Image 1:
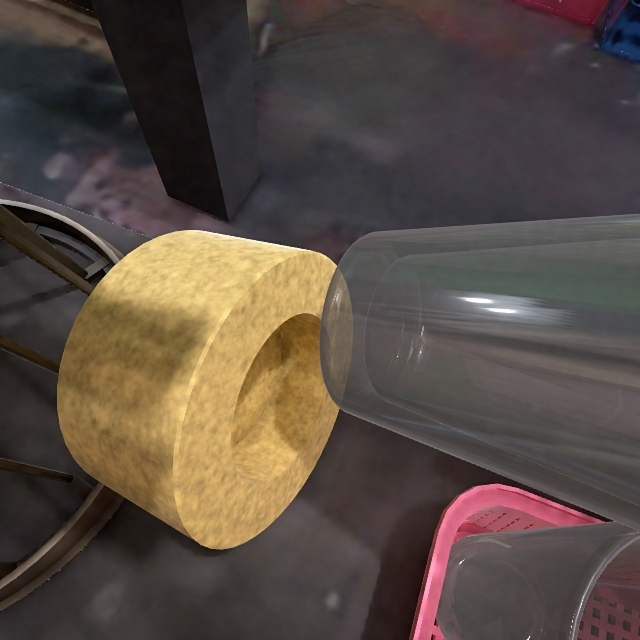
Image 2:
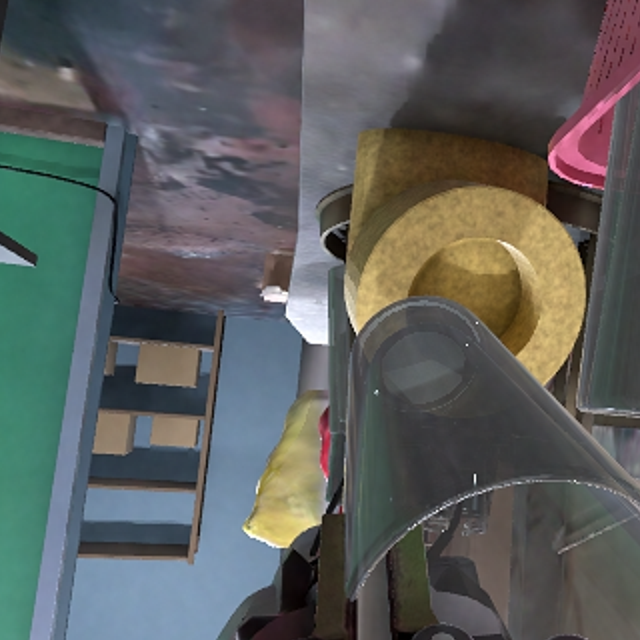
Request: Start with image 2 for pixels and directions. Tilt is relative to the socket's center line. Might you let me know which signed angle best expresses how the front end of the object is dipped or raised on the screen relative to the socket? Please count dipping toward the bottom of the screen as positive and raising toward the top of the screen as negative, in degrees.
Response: -7°

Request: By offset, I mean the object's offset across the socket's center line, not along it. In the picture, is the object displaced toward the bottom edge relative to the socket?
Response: Yes

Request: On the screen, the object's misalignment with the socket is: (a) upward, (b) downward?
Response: (b) downward

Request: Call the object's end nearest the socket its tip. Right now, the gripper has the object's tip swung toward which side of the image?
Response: Right

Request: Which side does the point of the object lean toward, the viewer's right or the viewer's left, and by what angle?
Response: The viewer's right, 3°

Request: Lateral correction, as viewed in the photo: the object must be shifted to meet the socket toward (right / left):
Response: Right

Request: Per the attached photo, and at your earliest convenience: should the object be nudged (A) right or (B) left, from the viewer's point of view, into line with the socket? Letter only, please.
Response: A
